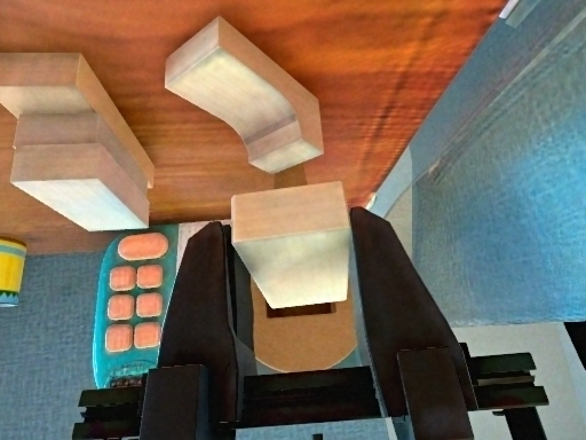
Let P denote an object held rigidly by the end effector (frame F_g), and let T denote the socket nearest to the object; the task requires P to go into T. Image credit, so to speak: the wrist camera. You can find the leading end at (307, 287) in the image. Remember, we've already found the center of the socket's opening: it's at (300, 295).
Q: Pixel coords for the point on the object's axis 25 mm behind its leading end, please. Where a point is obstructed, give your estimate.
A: (301, 263)
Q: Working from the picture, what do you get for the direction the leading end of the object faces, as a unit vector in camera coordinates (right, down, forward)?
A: [0.11, 0.48, 0.87]
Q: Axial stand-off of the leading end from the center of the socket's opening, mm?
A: Hard to tell from nearly end-on: about 23 to 42 mm. A side view would help.
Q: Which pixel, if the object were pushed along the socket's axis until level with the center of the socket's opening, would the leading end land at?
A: (300, 295)
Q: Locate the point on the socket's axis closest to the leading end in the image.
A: (307, 286)
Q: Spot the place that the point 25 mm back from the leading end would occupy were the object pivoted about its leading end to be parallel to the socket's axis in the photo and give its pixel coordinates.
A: (314, 277)
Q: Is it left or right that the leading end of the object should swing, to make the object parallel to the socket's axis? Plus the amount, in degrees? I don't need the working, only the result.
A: 9.8° left
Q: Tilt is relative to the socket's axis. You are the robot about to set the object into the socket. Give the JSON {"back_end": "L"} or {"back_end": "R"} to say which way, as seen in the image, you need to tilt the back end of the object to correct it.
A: {"back_end": "R"}
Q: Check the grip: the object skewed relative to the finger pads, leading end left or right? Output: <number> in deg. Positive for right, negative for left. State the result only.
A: 0.3
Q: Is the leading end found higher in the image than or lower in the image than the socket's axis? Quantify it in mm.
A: 0 mm
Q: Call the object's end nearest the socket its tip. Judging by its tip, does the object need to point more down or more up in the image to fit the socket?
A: up
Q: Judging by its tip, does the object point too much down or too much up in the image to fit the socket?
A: down
